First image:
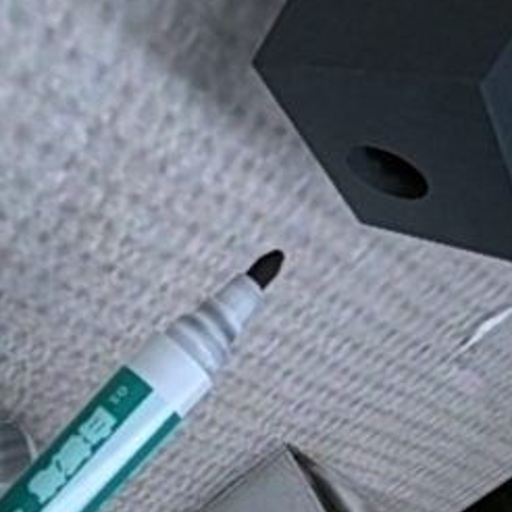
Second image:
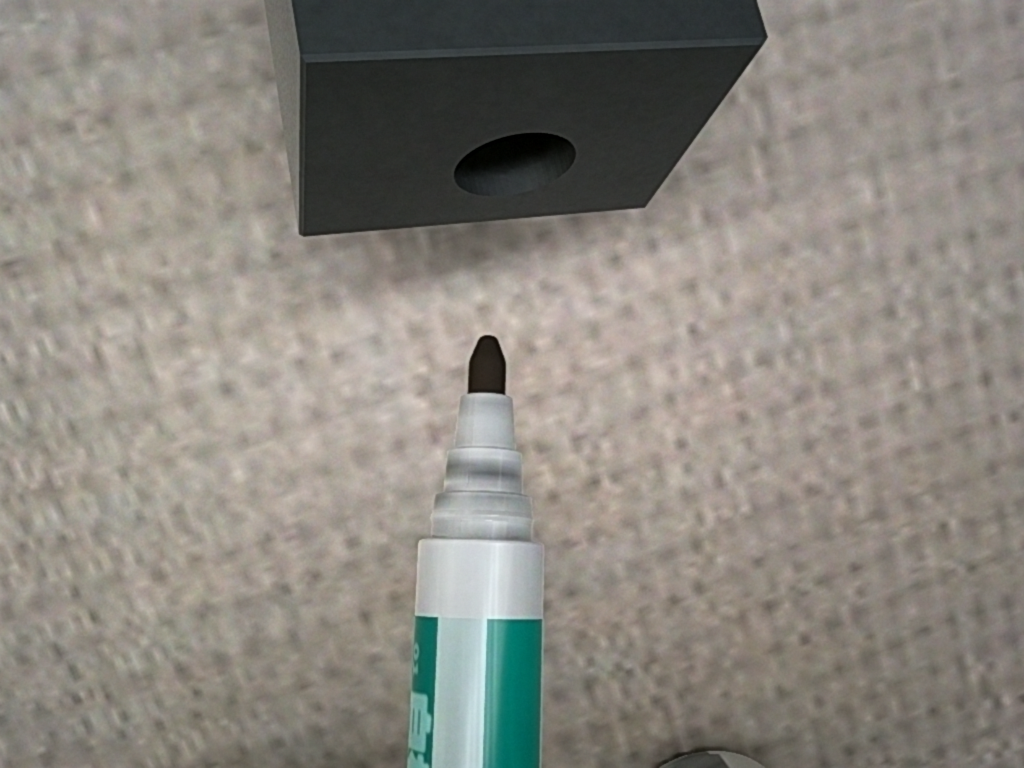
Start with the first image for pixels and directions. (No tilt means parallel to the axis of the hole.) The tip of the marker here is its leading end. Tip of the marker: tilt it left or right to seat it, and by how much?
Left by 12°
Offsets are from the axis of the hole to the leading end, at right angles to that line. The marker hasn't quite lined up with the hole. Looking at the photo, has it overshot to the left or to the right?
It has overshot to the left.
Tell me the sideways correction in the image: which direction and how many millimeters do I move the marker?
Right, 8.8 mm
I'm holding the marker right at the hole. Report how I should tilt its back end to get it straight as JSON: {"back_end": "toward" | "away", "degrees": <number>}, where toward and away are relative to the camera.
{"back_end": "away", "degrees": 6}
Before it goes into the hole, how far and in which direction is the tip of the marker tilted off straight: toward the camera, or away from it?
6° away from the camera
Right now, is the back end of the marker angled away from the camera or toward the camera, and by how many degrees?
Toward the camera, 6 degrees
